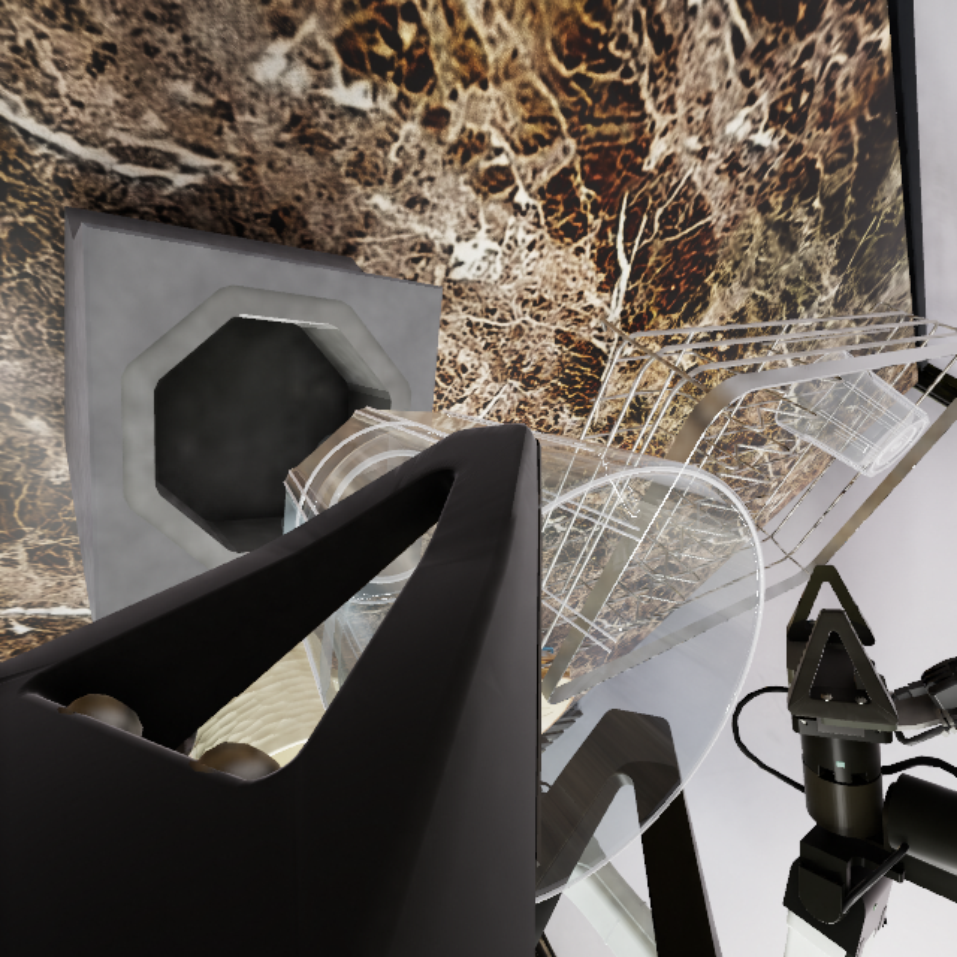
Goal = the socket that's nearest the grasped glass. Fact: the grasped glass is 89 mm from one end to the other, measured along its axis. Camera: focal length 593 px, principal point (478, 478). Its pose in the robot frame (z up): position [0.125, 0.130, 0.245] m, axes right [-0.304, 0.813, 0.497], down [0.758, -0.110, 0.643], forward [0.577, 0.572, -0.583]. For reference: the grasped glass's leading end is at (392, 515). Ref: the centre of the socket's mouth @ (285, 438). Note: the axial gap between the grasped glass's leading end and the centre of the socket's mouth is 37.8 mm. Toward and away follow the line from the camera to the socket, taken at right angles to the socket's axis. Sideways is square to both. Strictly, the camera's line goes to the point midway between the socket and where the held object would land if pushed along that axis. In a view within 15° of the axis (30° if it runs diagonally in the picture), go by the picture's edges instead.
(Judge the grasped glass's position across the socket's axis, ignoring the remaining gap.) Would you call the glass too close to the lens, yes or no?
No
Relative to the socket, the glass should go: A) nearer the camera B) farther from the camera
A
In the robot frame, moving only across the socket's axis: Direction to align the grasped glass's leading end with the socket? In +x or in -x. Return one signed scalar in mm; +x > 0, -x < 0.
-15.5
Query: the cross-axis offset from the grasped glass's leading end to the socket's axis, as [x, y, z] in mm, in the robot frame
[-15.5, -18.1, -8.0]
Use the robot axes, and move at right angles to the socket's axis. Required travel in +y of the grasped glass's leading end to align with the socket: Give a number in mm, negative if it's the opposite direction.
-18.1
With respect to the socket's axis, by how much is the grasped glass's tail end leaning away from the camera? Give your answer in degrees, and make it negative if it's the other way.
-1
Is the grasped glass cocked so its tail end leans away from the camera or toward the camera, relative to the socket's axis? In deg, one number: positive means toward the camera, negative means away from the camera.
1
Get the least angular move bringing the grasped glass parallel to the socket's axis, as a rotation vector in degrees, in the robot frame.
[-4, -5, -2]
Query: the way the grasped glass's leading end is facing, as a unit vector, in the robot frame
[0.39, 0.08, -0.92]
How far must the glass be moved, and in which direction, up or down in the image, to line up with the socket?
4.7 mm up
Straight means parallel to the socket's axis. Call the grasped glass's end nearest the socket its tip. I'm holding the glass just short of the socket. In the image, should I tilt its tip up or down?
Down
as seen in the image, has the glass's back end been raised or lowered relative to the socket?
it's been lowered.
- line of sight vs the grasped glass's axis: 32 deg
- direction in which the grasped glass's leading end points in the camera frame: [-0.51, -0.30, 0.80]
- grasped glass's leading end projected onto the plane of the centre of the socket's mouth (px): (340, 485)
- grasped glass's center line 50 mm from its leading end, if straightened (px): (498, 576)
